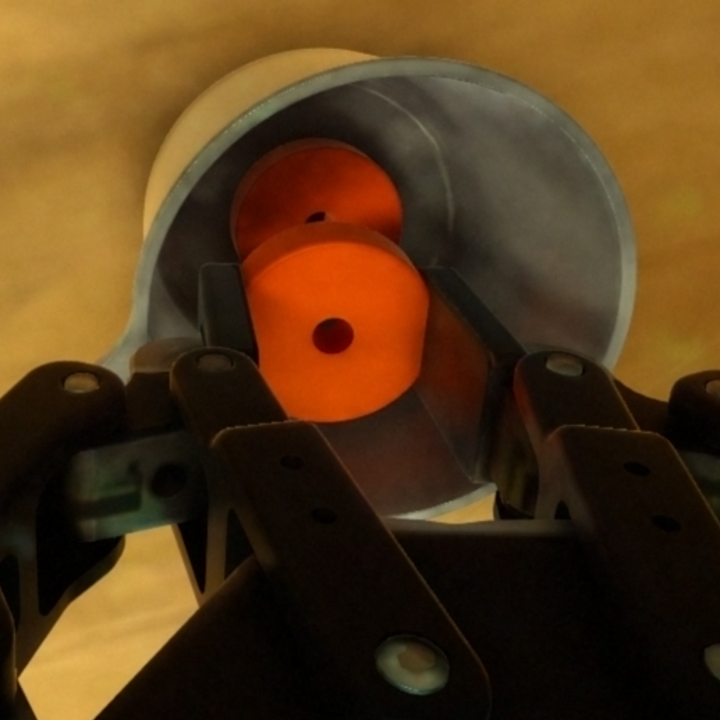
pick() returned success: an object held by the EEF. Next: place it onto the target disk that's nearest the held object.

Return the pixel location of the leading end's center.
(322, 310)

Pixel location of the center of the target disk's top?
(320, 229)

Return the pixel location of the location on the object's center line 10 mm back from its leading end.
(332, 336)

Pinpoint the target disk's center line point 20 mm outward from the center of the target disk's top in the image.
(345, 262)

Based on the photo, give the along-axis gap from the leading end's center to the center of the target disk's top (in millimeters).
30.4 mm

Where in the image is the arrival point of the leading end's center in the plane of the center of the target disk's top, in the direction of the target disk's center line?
(287, 254)

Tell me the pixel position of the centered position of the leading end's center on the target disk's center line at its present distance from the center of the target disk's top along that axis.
(361, 282)

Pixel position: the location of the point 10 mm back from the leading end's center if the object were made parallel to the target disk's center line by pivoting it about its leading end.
(336, 333)

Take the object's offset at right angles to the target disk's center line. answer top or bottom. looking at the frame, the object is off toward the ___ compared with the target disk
bottom

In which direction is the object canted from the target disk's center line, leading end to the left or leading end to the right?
Right

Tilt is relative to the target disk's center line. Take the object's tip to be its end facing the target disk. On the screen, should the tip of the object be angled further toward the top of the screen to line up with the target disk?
No

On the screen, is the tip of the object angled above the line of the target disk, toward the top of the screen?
Yes

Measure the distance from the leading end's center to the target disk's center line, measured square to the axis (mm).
8.9 mm
